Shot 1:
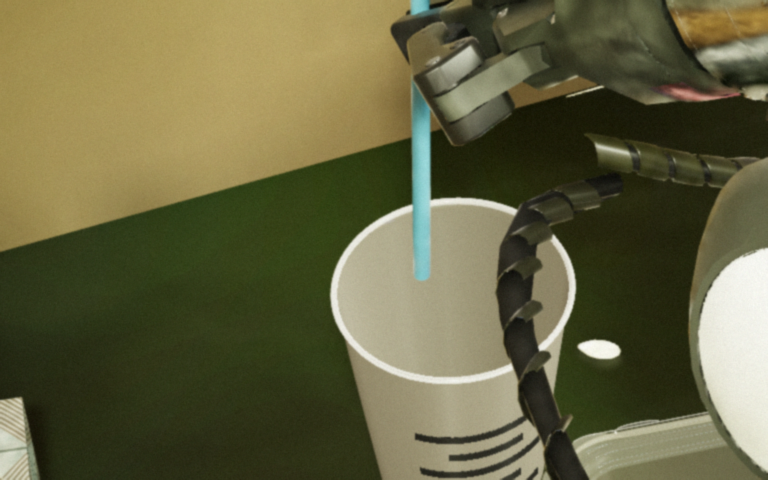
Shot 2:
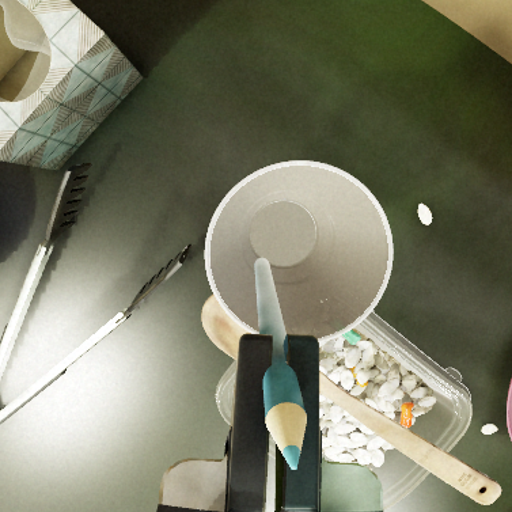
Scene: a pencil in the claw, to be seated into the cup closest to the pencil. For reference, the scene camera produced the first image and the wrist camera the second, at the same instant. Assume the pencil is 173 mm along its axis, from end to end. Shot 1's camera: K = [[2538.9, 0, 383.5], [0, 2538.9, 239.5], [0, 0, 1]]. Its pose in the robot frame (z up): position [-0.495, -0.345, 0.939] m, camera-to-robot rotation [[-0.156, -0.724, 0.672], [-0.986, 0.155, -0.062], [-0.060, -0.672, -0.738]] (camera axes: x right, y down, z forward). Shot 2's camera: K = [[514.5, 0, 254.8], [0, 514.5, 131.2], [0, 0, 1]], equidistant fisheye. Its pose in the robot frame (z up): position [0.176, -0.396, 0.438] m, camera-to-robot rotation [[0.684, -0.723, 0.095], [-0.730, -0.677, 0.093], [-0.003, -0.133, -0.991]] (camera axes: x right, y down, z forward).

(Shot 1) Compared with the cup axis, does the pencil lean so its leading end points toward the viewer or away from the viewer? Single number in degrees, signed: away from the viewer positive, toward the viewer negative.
1
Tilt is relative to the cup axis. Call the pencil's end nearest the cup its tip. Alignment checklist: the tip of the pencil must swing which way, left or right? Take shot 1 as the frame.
right
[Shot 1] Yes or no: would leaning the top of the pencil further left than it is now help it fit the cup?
yes
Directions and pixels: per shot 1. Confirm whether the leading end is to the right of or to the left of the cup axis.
Left
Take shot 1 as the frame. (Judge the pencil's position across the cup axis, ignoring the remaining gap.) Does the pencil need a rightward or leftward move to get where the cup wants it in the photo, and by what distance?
Rightward, 12 mm
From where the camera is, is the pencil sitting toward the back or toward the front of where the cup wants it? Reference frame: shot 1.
front
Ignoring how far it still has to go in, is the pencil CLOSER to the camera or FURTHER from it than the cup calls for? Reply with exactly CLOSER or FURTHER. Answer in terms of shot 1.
CLOSER
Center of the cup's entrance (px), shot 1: (452, 286)
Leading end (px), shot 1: (421, 275)
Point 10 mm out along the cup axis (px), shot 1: (451, 269)
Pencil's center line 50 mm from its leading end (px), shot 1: (421, 188)
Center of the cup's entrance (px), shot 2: (300, 255)
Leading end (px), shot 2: (261, 264)
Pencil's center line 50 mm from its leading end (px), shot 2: (265, 287)
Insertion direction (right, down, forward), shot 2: [0.00, 0.13, 0.99]
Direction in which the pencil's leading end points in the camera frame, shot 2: [-0.01, 0.09, 1.00]
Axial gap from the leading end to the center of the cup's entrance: 26 mm
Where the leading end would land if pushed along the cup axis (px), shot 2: (261, 258)
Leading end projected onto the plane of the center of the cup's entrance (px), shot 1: (425, 319)
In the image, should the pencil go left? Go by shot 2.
No
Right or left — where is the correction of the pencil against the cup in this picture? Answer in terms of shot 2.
Right
